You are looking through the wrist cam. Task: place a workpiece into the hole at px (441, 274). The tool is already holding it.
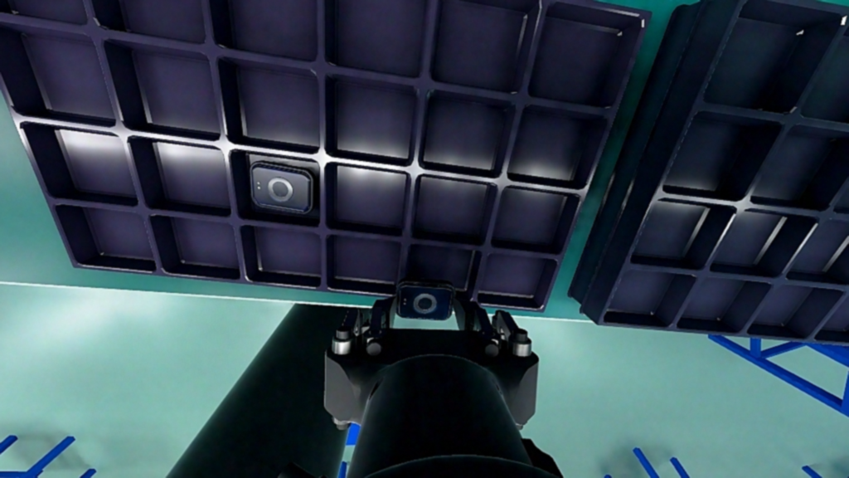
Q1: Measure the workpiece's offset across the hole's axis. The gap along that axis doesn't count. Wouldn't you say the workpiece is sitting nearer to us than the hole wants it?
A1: No
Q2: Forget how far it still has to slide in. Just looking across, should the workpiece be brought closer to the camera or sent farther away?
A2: closer
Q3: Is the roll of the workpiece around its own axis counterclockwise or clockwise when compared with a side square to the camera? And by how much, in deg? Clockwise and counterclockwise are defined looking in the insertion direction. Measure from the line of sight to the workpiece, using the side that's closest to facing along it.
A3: clockwise, 8.2 degrees
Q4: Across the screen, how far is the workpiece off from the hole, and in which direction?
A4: 18 mm to the left
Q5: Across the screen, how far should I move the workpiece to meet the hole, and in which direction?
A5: 18 mm to the right
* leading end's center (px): (424, 296)
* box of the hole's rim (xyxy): [402, 242, 483, 303]
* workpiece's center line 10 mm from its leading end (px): (425, 303)
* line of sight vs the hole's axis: 29.8 degrees
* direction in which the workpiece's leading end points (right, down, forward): [-0.02, -0.37, 0.93]
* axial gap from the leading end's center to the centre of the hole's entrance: 13 mm
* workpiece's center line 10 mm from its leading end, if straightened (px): (425, 303)
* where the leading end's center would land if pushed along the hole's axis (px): (424, 288)
